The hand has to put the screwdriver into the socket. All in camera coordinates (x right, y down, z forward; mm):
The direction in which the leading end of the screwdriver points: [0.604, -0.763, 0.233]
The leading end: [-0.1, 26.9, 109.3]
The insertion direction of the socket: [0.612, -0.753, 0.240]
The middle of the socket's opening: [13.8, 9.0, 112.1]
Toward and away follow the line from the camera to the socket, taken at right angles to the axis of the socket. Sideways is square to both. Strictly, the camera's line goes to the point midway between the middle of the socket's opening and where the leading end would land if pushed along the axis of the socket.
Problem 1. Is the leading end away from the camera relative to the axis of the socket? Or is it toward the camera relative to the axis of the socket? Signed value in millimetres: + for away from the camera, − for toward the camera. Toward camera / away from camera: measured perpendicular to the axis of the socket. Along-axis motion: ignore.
2.8
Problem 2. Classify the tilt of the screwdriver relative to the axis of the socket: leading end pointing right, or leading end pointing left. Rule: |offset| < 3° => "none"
none
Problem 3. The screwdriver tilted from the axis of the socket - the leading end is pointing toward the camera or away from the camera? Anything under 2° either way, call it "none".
none
